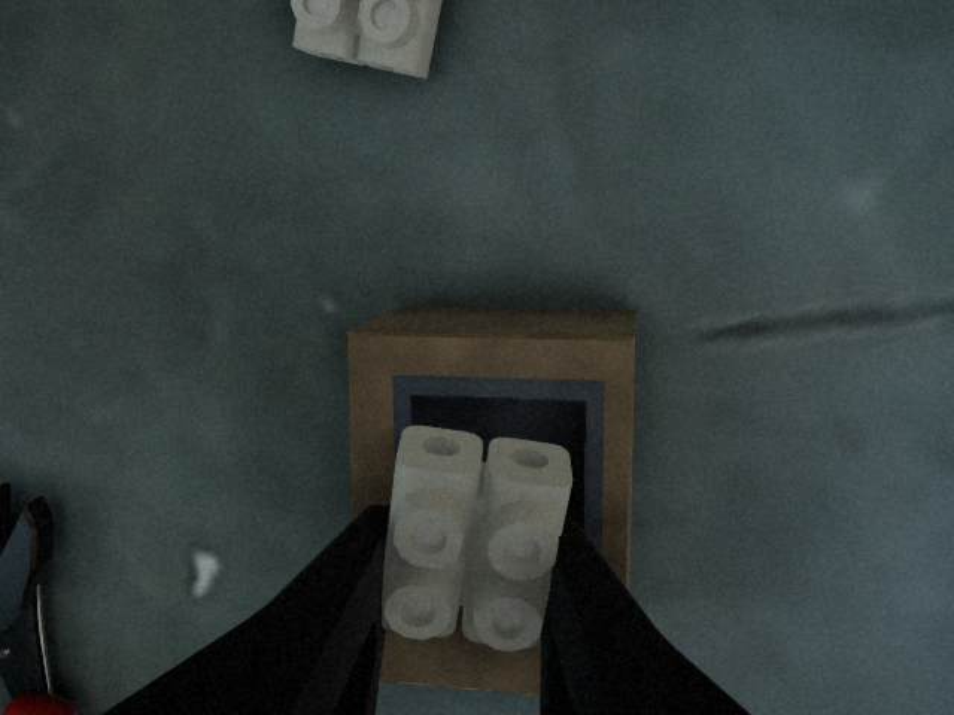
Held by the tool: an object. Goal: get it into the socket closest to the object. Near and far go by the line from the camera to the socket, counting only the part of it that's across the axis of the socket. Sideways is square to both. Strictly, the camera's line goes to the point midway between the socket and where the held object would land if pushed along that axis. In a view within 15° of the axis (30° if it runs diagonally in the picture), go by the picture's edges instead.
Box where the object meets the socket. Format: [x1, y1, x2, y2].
[270, 220, 690, 640]
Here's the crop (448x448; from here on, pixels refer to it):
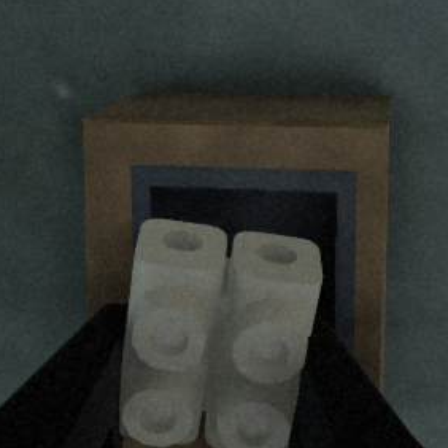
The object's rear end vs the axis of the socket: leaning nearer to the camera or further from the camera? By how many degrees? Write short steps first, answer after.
Leading end at (217, 312)
10 mm back along its center line: (214, 361)
If it were straight, that would be at (200, 343)
The difference has a component of 10.9 px further from the camera
At about 8.21 px/mm, that's 10.9 / 8.21 = 1.3 mm
Its rear end leans asin(1.3 / 10) = 7° that way, so its leading end points nearer to the camera
Answer: Further, 7 degrees
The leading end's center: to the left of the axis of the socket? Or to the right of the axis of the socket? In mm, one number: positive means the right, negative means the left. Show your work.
Leading end at (217, 312), socket at (241, 290)
Gap along the axis ≈ 8.8 mm
Pushed straight in, it lands at (229, 289)
Its miss has a component of 11.0 px to the left
Scale that way ≈ 7.63 px/mm
Offset = 11.0 / 7.63 = 1.4 mm
Answer: -1.4
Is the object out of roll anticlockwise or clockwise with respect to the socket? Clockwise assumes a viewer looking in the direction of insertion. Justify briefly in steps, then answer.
Across its leading end, its midline runs from (134, 301) to (299, 324)
Matched to the socket, that would run from (134, 313) to (300, 312)
So it's rolled about 10° clockwise
Answer: Clockwise
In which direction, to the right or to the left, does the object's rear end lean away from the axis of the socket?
Right
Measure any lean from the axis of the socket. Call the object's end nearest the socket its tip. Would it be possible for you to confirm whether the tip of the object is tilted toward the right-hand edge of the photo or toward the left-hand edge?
It is tilted toward the left-hand edge.
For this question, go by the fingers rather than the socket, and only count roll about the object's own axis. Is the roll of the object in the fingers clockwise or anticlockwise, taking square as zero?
Clockwise
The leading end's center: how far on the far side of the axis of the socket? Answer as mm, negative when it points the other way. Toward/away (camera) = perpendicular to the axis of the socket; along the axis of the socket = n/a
+0.8
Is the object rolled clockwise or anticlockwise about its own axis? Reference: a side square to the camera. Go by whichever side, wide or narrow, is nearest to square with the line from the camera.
Clockwise
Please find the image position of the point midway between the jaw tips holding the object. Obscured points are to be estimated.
(212, 348)
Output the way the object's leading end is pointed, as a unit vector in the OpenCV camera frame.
[0.03, -0.39, 0.92]
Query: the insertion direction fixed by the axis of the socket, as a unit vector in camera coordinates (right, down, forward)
[0.18, -0.17, 0.97]
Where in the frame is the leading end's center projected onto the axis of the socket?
(230, 313)
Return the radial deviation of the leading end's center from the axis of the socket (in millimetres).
1.6 mm
